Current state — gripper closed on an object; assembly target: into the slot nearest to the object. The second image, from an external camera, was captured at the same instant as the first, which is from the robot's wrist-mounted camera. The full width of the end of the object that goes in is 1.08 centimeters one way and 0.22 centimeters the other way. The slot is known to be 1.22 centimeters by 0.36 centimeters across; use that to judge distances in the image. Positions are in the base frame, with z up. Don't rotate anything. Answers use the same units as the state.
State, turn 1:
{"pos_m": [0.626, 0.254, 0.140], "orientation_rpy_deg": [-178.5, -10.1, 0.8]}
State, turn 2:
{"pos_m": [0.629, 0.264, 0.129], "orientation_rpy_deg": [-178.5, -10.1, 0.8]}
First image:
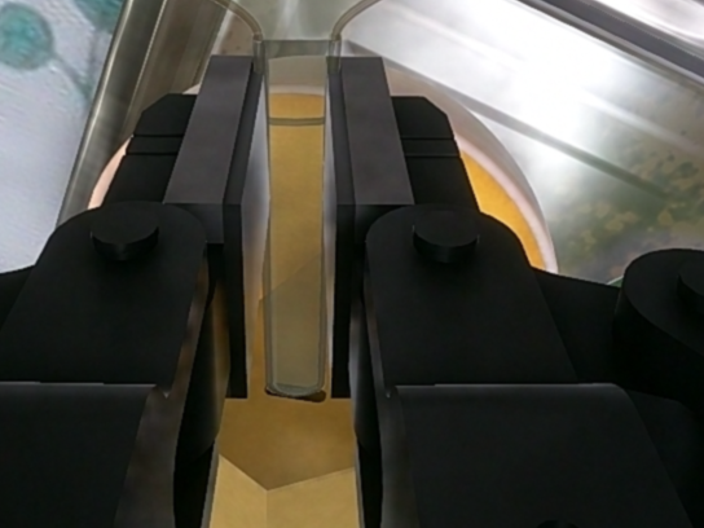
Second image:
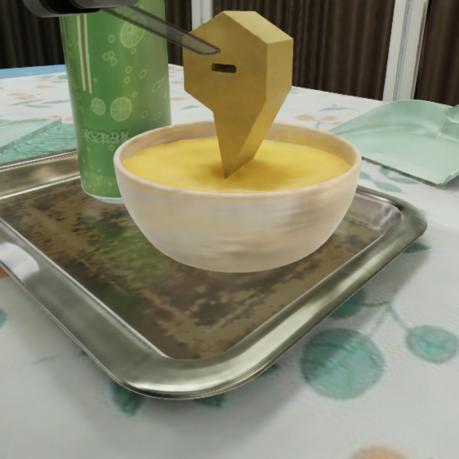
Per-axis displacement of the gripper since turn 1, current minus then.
[0.003, 0.010, -0.011]
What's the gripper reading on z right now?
0.129
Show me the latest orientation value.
[-178.5, -10.1, 0.8]
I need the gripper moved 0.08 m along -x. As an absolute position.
[0.549, 0.264, 0.129]
